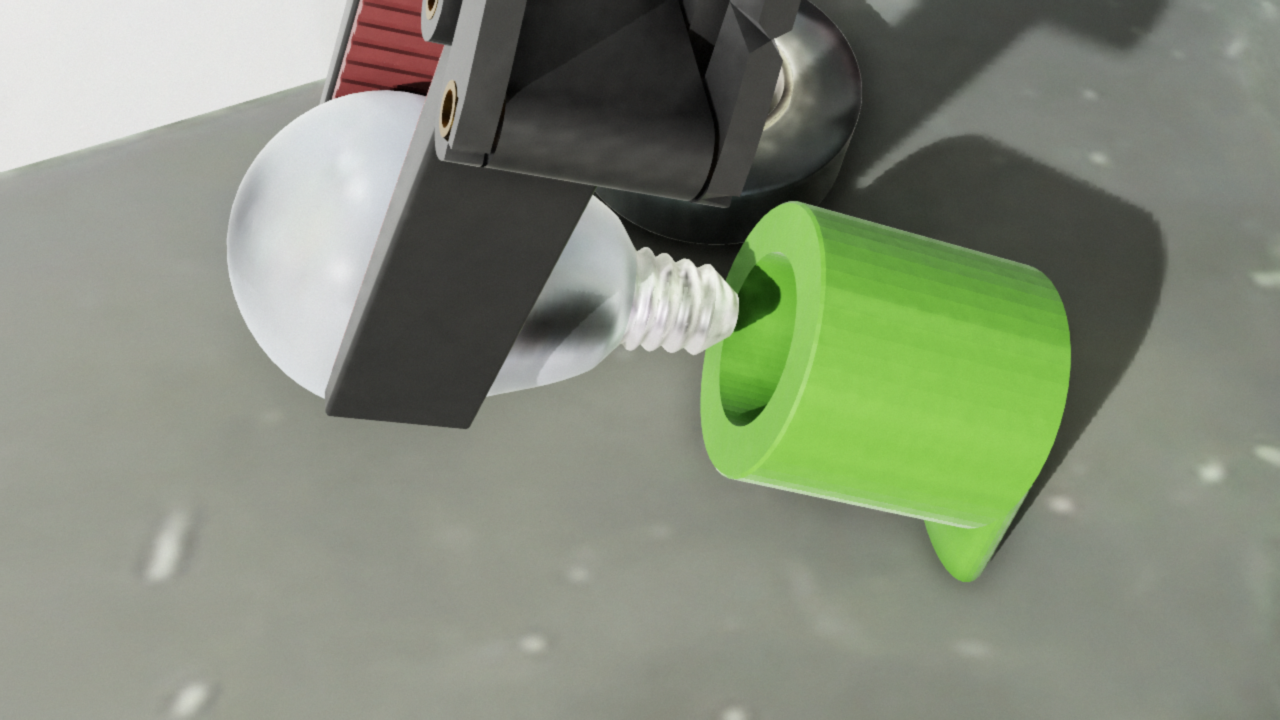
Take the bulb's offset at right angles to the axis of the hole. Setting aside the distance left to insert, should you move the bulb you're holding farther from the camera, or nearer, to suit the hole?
Nearer
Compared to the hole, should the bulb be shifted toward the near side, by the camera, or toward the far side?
Toward the near side, 2.9 mm.
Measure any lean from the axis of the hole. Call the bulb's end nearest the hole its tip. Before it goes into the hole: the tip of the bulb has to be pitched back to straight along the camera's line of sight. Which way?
Away from the lens
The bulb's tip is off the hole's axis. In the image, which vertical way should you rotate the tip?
Down
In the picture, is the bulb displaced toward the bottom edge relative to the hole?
No
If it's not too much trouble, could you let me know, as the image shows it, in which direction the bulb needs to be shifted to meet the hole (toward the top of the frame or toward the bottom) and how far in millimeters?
Toward the bottom of the frame, 3.1 mm
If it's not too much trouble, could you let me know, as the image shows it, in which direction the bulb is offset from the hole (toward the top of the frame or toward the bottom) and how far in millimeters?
Toward the top of the frame, 3.1 mm
